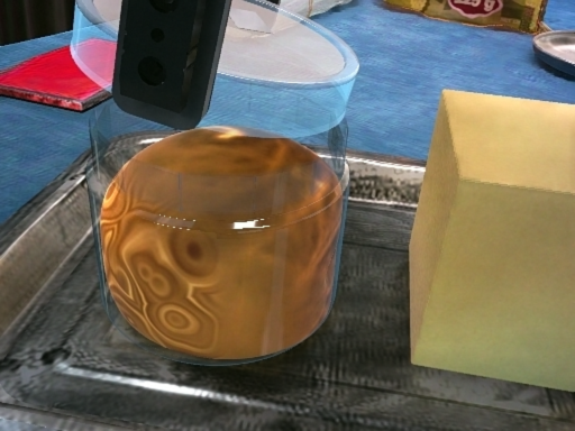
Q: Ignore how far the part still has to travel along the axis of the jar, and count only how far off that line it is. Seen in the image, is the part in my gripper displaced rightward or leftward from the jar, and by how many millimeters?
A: Leftward, 2 mm
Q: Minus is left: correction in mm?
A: 2 mm
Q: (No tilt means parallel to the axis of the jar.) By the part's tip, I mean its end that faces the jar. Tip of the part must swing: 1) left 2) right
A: 2
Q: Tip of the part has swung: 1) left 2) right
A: 1
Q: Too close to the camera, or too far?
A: Too far.
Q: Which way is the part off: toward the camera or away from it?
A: Away from the camera, 5 mm.
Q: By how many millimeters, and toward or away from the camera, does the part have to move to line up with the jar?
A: 5 mm toward the camera.
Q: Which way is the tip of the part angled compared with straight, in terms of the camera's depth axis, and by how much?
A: Away from the camera, 2°
